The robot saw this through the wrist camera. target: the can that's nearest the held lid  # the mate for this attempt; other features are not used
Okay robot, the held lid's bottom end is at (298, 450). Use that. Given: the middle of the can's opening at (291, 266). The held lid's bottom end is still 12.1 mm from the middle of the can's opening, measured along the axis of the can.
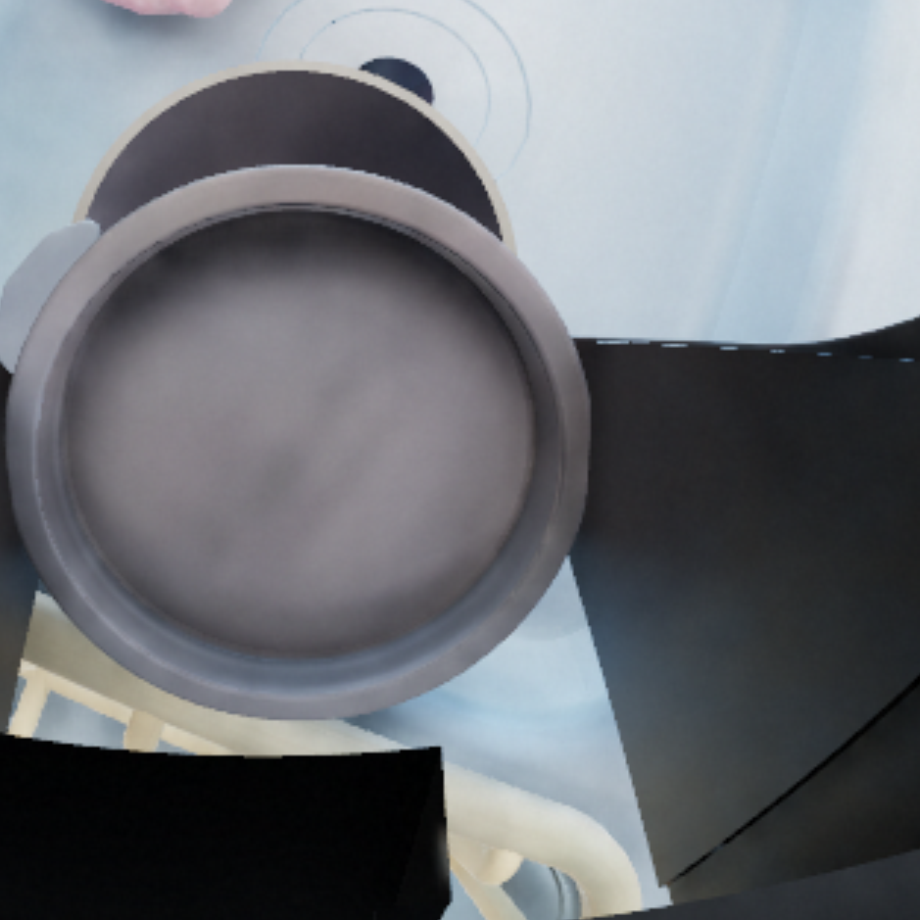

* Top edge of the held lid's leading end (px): (302, 201)
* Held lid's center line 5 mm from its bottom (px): (298, 465)
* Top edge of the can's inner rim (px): (295, 70)
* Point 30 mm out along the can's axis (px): (293, 195)
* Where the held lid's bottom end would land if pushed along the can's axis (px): (296, 454)
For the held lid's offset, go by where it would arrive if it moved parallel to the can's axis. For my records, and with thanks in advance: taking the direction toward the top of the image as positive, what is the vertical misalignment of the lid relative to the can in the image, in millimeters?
-25.2 mm
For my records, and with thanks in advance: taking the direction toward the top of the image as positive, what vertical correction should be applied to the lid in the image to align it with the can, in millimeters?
+25.2 mm
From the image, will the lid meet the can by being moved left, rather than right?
Yes
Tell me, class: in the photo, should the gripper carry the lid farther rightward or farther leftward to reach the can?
It should carry it farther leftward.
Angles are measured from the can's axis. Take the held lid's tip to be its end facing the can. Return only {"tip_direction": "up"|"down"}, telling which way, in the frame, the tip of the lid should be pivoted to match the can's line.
{"tip_direction": "down"}
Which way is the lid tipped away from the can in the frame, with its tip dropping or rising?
rising
